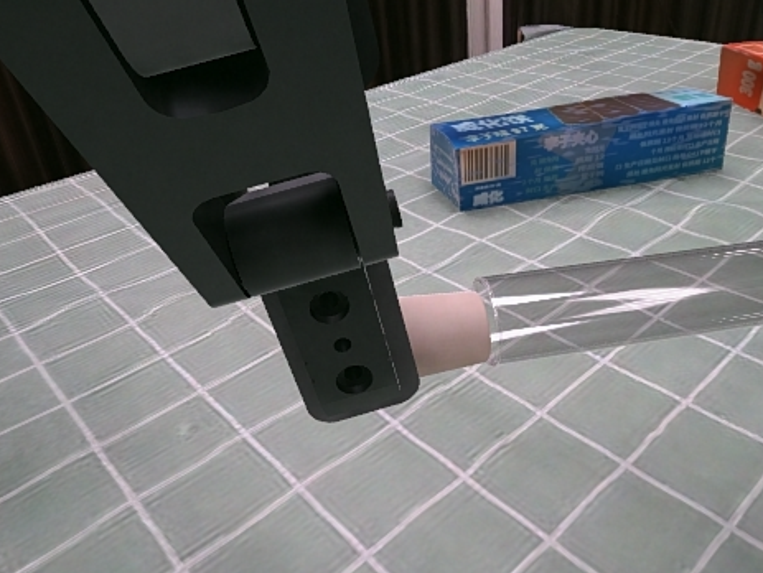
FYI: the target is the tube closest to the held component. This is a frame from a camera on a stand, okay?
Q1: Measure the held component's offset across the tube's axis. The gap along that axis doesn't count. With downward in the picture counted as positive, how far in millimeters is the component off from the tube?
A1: +0.9 mm
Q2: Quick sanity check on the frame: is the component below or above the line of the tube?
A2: Below
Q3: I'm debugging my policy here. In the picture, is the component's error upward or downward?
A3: Downward
